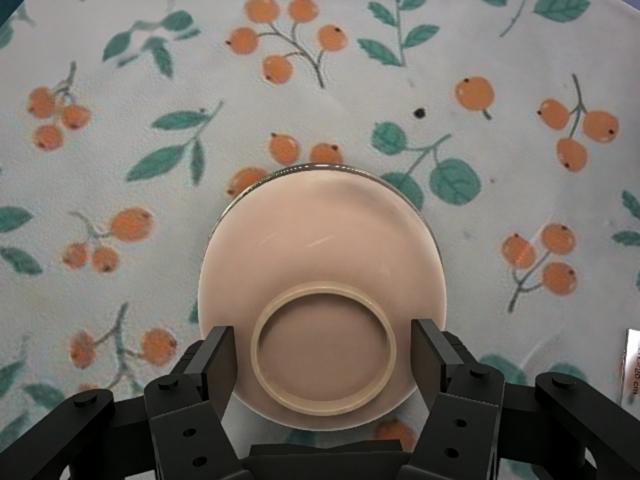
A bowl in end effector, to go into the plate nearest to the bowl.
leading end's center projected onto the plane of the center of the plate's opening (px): (321, 291)
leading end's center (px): (321, 289)
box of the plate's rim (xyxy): [206, 169, 437, 401]
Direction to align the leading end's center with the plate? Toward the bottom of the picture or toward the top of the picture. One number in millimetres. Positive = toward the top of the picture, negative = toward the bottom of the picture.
+6.0
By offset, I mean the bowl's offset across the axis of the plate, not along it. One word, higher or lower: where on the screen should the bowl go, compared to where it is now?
higher
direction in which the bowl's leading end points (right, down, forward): [0.00, -0.28, 0.96]
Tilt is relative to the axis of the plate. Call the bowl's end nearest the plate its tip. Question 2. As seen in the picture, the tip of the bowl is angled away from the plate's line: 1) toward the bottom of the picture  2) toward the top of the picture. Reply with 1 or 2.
2
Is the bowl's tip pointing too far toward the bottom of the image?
No
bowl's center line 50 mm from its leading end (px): (322, 341)
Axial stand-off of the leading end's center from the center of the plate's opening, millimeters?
Unclear when looking along the axis: roughly 19 to 43 mm. A side view would help.
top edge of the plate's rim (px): (321, 168)
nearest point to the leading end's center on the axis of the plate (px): (321, 277)
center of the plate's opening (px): (321, 280)
